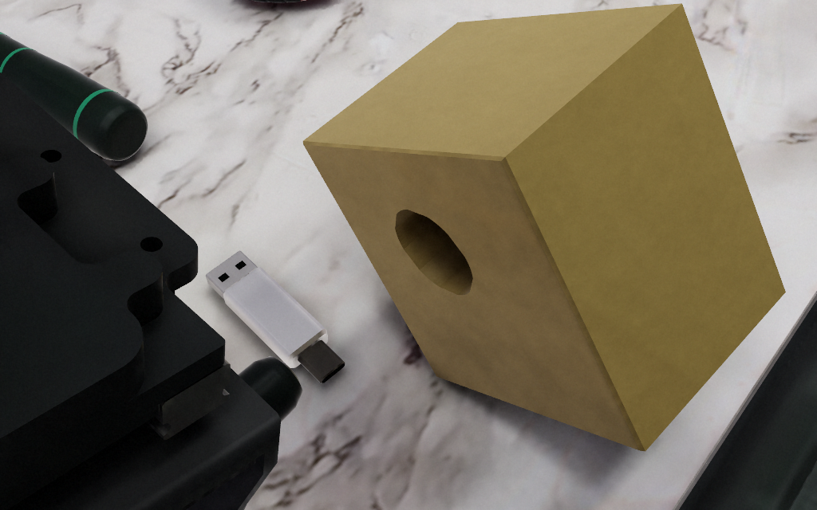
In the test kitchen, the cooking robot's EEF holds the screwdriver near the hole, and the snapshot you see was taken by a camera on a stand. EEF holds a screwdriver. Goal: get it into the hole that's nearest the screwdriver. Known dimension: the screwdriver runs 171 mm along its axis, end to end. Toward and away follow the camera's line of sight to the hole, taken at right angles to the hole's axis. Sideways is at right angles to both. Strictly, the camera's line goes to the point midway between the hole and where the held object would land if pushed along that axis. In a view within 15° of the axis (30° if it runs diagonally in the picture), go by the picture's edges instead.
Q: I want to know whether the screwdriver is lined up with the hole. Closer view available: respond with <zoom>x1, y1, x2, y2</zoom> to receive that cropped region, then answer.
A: <zoom>150, 130, 520, 500</zoom>
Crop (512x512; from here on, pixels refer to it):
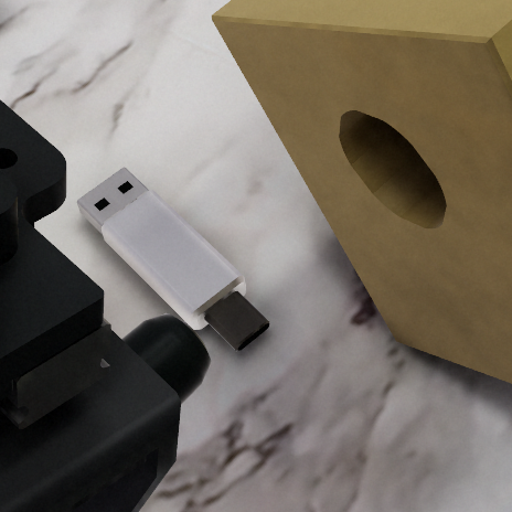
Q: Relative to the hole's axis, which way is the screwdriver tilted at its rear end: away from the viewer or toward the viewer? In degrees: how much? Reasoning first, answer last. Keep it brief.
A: If it were straight, the screwdriver would be seen about 75° from end-on
It's seen about 76° from end-on
Its rear end leans 76 - 75 = 1° away from the viewer, so its leading end points toward the viewer
So: Away, 1 degree
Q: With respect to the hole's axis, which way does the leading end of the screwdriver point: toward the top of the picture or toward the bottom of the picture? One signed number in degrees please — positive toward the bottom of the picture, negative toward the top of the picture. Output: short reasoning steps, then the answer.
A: Leading end at (192, 334)
10 mm back along its center line: (139, 382)
If it were straight, that would be at (139, 381)
The difference has a component of 0.8 px toward the bottom of the picture
At about 7.27 px/mm, that's 0.8 / 7.27 = 0.1 mm
Its rear end leans asin(0.1 / 10) = 1° that way, so its leading end points toward the top of the picture
So: -1
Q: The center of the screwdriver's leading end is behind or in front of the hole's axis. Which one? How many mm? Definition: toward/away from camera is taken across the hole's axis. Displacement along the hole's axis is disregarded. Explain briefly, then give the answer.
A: Leading end at (192, 334), hole at (391, 170)
Gap along the axis ≈ 41.2 mm
Pushed straight in, it lands at (392, 158)
Its miss has a component of 8.6 px toward the viewer
Scale that way ≈ 2.76 px/mm
Offset = 8.6 / 2.76 = 3.1 mm
So: In front, 3.1 mm
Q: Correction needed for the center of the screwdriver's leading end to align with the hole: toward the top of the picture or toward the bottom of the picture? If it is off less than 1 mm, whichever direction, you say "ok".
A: Down
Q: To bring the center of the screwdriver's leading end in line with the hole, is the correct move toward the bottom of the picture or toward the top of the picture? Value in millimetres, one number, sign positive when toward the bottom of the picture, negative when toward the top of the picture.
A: 1.3
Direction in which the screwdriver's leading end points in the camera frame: [0.69, -0.62, 0.39]
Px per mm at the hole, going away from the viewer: 2.7
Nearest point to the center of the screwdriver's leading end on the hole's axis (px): (194, 345)
